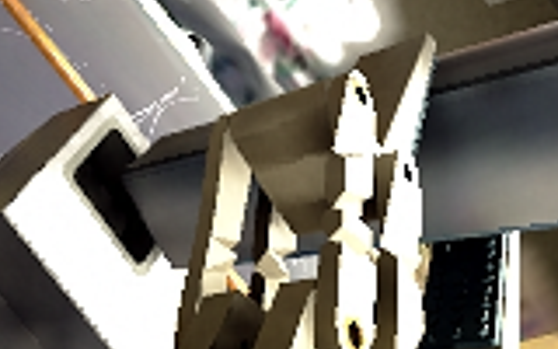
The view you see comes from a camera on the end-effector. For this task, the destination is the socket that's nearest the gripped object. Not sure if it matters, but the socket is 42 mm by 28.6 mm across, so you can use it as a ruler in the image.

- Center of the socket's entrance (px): x=126, y=195
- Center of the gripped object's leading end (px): x=164, y=203
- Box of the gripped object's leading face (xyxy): [115, 137, 208, 272]
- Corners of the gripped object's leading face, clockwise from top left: x=115, y=177, x=158, y=137, x=208, y=227, x=170, y=272
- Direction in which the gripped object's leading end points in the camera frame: [-0.72, 0.28, 0.64]
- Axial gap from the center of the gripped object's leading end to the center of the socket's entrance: 6.7 mm
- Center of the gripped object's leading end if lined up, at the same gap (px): x=139, y=192
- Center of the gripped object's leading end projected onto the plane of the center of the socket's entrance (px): x=151, y=206

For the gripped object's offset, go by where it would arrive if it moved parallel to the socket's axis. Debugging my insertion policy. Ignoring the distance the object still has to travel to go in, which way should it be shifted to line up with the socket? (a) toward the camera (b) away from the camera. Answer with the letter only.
a

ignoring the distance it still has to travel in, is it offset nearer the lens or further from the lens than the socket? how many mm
further from the lens, 10.8 mm

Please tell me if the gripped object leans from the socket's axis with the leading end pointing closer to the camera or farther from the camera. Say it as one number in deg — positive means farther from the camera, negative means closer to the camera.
-1

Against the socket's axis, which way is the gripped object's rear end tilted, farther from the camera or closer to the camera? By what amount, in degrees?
Farther, 1°

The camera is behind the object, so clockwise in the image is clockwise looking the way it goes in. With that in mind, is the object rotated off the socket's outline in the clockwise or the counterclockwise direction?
It's rotated off in the clockwise direction.

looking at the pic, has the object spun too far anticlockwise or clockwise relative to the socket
clockwise

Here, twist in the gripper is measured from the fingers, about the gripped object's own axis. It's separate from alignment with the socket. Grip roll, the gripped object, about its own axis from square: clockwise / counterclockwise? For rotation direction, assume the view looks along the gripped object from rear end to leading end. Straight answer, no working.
Clockwise
